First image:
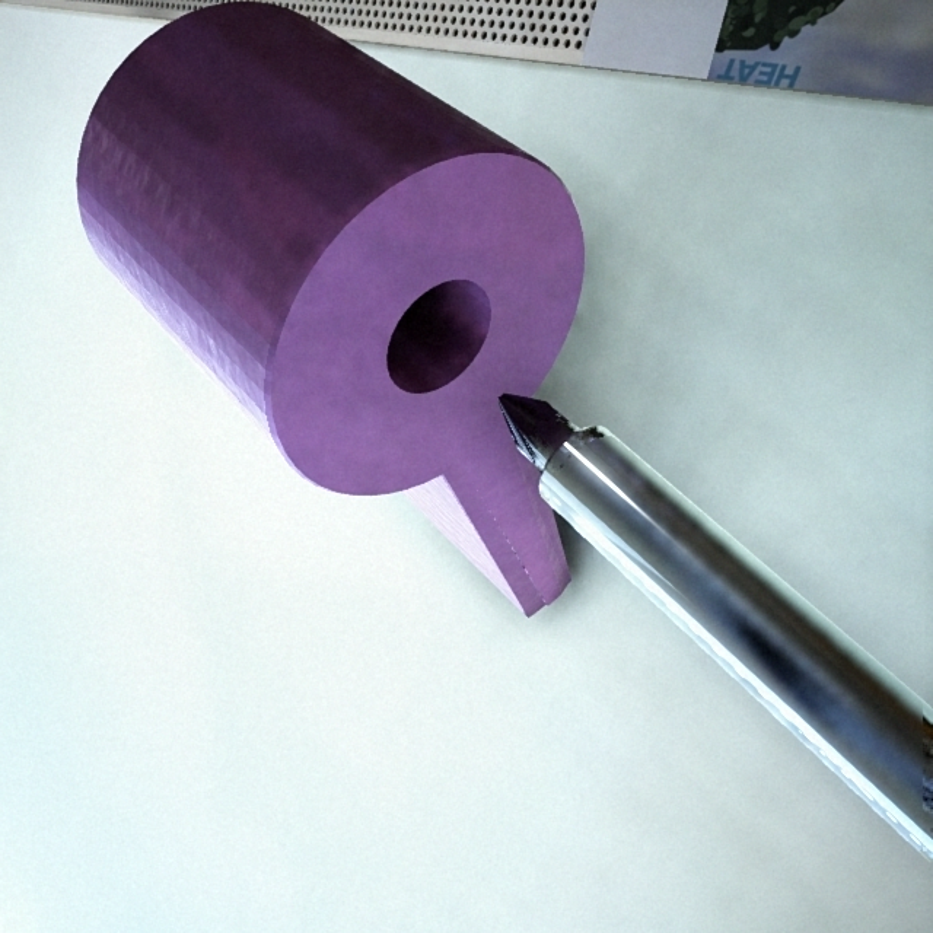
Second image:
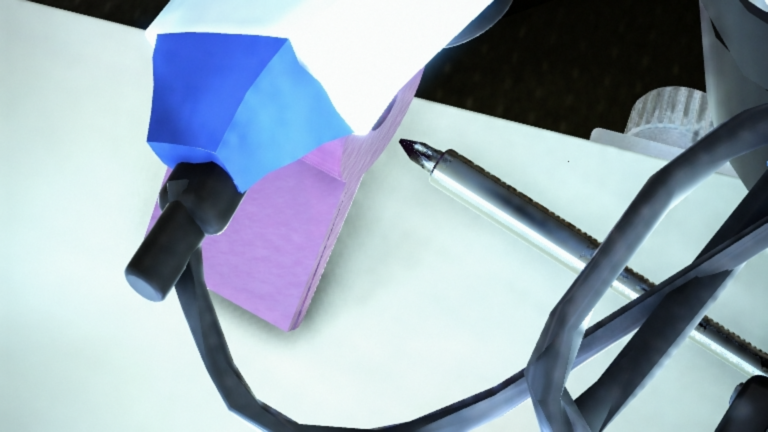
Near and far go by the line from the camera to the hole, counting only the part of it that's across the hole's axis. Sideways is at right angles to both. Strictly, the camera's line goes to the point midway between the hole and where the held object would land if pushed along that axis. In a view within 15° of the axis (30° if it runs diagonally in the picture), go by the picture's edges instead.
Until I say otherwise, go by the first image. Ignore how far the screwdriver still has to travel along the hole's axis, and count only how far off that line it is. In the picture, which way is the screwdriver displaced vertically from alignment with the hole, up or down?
Down
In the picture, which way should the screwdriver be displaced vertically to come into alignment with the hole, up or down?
Up
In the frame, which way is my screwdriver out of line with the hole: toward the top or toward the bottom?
bottom
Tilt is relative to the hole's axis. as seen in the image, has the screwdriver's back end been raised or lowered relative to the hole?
it's been lowered.
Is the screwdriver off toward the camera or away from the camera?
away from the camera
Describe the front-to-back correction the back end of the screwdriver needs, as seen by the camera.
Leaning toward the camera
